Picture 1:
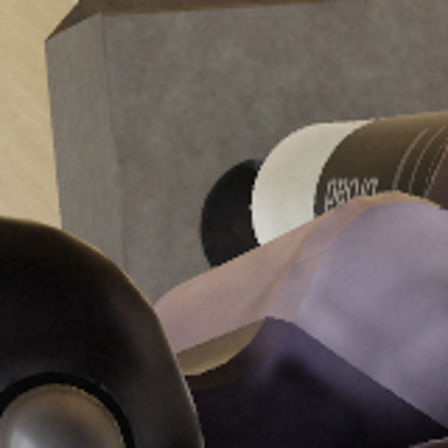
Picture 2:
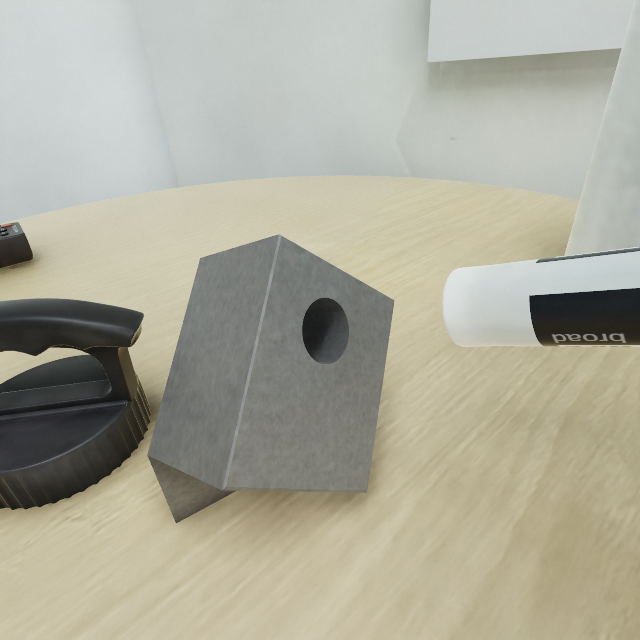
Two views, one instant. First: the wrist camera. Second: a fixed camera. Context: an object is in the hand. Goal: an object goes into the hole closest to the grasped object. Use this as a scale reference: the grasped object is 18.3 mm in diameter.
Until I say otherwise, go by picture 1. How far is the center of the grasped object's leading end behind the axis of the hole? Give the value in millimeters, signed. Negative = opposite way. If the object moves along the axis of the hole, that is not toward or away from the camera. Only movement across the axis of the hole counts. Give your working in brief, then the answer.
Picture 1: leading end at (331, 207), hole at (270, 227)
Picture 2: leading end at (460, 307), hole at (326, 331)
Let g be the gap along the axis, d the offset away from picture 1's camera, and s the offset downward in picture 1
s ≈ -2.8 mm
In picture 1 it looks 6.3 mm out along the axis: 0.32 g + 0.95 d + 0.02 s = 6.3
In picture 2 it looks 31.3 mm out along the axis: 0.72 g - 0.32 d - 0.62 s = 31.3
Solving: g = 38.3 mm, d = -6.2 mm
=> -6.2

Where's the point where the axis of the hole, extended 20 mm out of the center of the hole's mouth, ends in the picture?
(325, 231)

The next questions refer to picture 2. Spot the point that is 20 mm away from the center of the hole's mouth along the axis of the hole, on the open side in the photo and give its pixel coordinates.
(383, 329)

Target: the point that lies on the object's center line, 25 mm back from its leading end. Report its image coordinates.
(585, 300)

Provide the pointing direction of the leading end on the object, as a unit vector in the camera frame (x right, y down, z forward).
[-0.70, 0.04, 0.71]

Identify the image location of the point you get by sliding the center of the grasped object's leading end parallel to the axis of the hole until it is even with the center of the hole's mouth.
(339, 315)

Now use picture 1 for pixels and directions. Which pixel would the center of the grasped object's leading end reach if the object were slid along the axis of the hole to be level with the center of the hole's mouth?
(225, 204)

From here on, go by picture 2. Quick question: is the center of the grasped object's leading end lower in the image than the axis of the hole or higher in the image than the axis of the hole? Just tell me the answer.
higher
